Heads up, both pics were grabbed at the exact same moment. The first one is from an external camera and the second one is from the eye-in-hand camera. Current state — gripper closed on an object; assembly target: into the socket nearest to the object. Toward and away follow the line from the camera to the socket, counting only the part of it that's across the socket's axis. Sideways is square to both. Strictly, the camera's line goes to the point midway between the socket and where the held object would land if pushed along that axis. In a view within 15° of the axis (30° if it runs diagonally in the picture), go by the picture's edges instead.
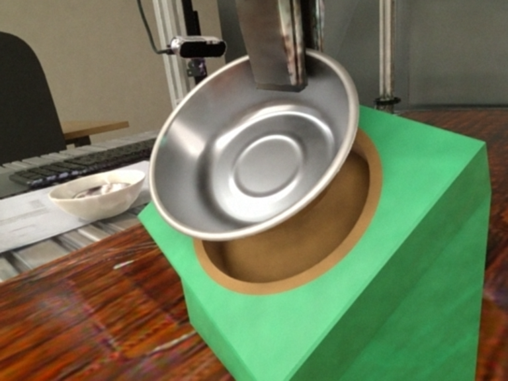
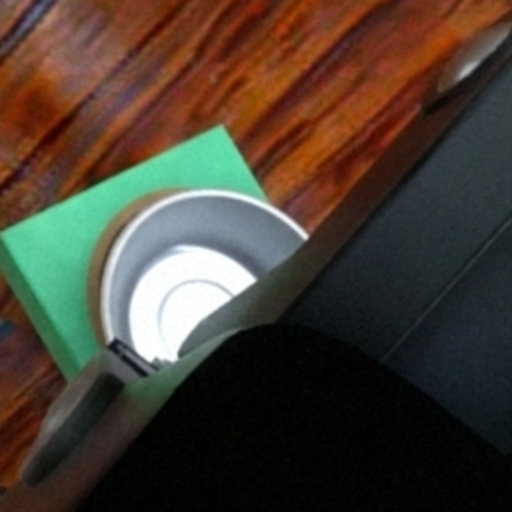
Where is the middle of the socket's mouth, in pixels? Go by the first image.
(276, 193)
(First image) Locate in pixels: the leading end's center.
(267, 166)
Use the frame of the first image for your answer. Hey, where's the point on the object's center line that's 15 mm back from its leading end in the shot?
(249, 143)
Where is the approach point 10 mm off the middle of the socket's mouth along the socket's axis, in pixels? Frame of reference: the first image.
(262, 177)
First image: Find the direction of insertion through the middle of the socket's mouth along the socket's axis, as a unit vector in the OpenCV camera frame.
[0.50, 0.54, 0.68]
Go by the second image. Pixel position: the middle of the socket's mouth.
(197, 295)
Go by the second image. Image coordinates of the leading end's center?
(203, 326)
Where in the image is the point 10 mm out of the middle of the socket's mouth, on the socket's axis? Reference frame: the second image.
(211, 290)
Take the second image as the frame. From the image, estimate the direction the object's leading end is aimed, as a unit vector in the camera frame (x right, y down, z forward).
[-0.29, 0.32, 0.90]
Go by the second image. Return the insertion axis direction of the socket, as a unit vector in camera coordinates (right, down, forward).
[-0.35, 0.21, 0.91]
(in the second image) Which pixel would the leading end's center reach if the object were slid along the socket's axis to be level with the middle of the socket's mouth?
(197, 328)
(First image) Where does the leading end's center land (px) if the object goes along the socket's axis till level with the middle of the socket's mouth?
(272, 172)
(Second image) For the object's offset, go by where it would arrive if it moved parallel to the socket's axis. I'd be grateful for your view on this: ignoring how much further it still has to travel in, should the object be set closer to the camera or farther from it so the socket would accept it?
farther
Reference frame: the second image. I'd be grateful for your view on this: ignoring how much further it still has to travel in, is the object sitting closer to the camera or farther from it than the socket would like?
closer
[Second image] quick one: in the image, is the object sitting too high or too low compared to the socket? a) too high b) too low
b
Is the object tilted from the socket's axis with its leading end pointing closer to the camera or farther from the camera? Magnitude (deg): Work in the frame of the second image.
1 degree farther
